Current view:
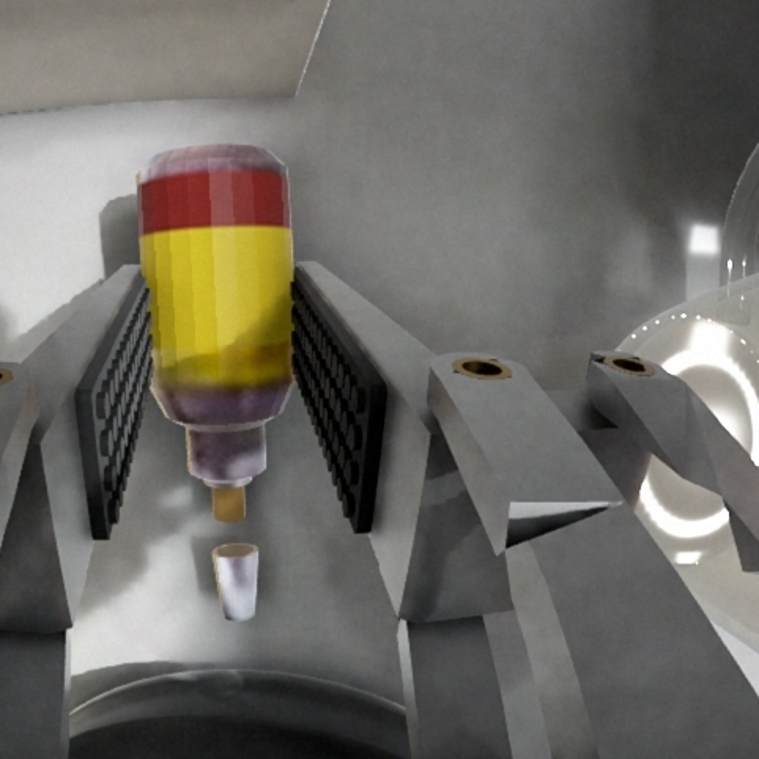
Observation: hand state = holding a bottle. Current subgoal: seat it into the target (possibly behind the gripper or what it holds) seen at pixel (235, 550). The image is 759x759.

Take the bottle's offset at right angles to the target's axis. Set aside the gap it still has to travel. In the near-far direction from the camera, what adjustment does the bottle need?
Move it nearer the camera.
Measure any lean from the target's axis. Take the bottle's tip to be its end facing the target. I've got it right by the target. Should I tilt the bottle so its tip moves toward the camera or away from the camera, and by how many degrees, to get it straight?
Tip toward the camera, 7°
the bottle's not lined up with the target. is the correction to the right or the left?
to the right
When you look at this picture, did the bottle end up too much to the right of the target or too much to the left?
left
